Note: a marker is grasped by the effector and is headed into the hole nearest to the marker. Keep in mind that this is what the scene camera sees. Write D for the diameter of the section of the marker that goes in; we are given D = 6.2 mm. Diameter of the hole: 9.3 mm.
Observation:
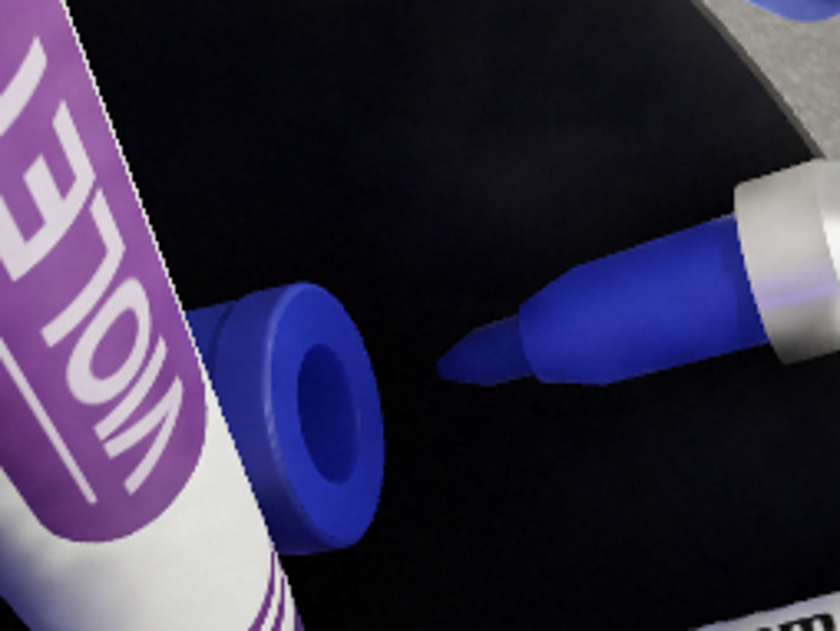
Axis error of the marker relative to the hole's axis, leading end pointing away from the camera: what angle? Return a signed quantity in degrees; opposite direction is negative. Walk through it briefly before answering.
Leading end at (441, 369)
20 mm back along its center line: (718, 289)
If it were straight, that would be at (723, 319)
The difference has a component of 1.2 px farther from the camera
At about 2.99 px/mm, that's 1.2 / 2.99 = 0.4 mm
Its tail end leans asin(0.4 / 20) = 1° that way, so its leading end points closer to the camera
Answer: -1
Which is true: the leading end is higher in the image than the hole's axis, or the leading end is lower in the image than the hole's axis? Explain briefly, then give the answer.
Leading end at (441, 369), hole at (329, 414)
Gap along the axis ≈ 8.1 mm
Pushed straight in, it lands at (338, 388)
Its miss has a component of 24.8 px up in the image
Scale that way ≈ 13.97 px/mm
Offset = 24.8 / 13.97 = 1.8 mm
Answer: Higher
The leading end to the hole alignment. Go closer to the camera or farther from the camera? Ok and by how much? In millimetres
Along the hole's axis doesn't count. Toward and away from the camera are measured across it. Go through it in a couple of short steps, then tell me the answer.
Leading end at (441, 369), hole at (329, 414)
Gap along the axis ≈ 8.1 mm
Pushed straight in, it lands at (338, 388)
Its miss has a component of 12.5 px farther from the camera
Scale that way ≈ 5.79 px/mm
Offset = 12.5 / 5.79 = 2.2 mm
Answer: Closer, 2.2 mm
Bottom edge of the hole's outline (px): (341, 480)
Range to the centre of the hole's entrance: 11.8 cm
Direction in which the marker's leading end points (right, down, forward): [-0.89, 0.24, 0.39]
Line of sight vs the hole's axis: 65 degrees
